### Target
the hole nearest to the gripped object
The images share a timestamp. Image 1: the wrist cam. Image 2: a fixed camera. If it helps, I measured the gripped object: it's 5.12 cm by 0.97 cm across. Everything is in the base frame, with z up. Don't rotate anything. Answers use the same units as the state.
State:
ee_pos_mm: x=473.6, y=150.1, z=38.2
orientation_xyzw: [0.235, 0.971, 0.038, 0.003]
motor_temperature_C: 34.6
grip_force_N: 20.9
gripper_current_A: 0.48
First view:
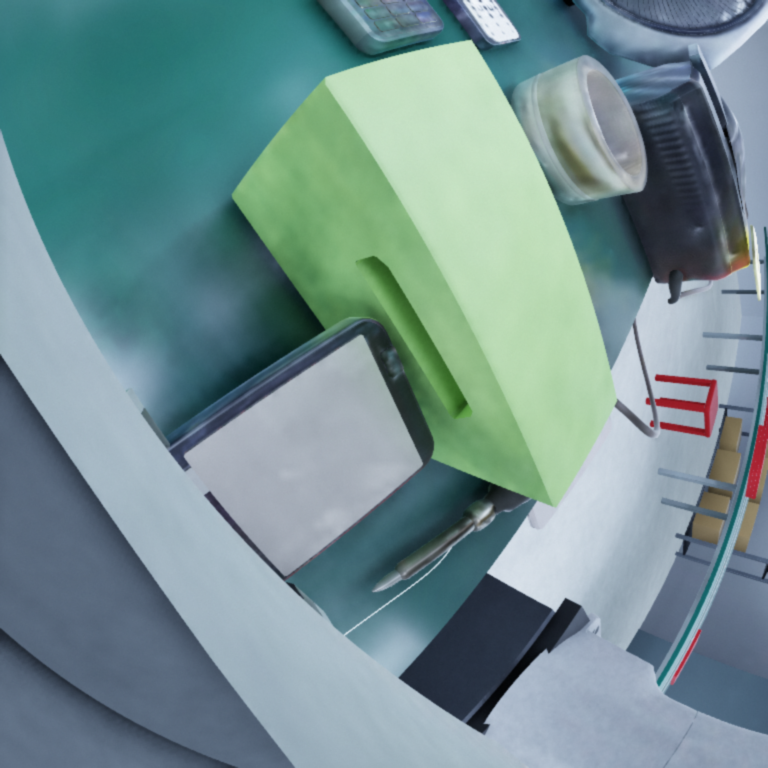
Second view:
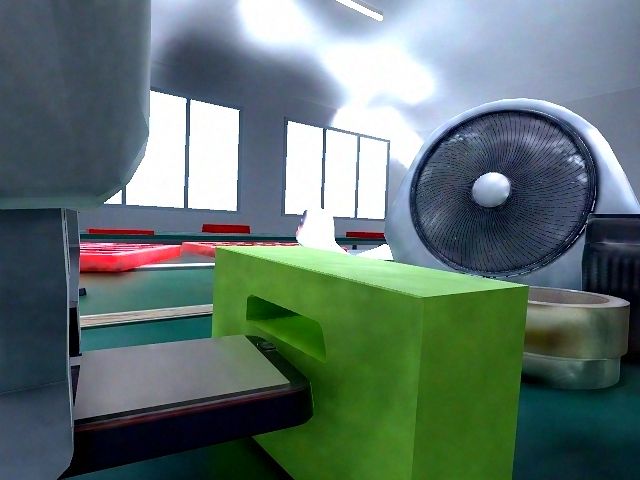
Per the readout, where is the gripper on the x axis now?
473.6 mm

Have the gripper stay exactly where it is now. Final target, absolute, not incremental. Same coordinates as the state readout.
x=473.6, y=150.1, z=38.2
